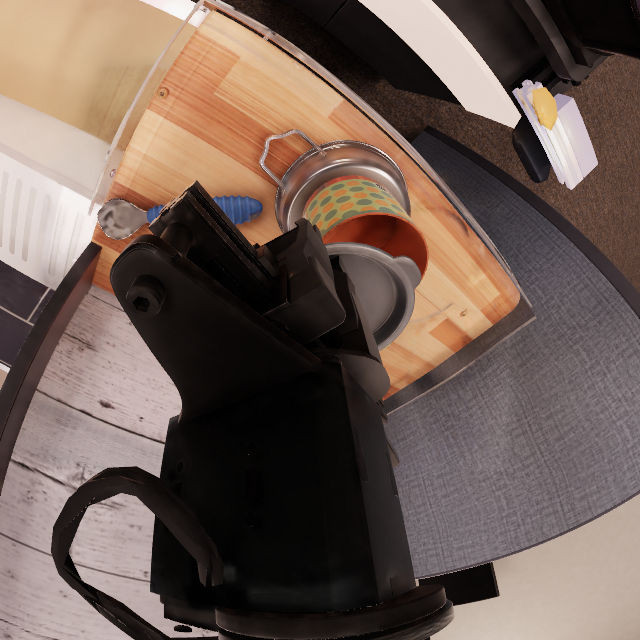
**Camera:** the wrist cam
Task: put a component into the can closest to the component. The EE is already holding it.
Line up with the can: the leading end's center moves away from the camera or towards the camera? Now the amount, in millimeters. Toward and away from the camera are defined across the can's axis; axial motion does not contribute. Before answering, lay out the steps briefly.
Leading end at (335, 304), can at (371, 268)
Gap along the axis ≈ 30.0 mm
Pushed straight in, it lands at (327, 264)
Its miss has a component of 15.8 px towards the camera
Scale that way ≈ 1.6 px/mm
Offset = 15.8 / 1.6 = 9.9 mm
Answer: Away, 9.9 mm

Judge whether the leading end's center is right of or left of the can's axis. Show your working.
Leading end at (335, 304), can at (371, 268)
Gap along the axis ≈ 30.0 mm
Pushed straight in, it lands at (327, 264)
Its miss has a component of 40.5 px left
Scale that way ≈ 1.99 px/mm
Offset = 40.5 / 1.99 = 20.4 mm
Answer: Left
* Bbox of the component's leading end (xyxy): [271, 248, 397, 347]
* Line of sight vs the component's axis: 41 degrees
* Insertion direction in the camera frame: [-0.09, -0.70, 0.71]
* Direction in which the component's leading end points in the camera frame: [-0.10, -0.68, 0.72]
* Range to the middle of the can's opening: 16.3 cm
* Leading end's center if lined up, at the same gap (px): (385, 307)
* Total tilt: 1 degree
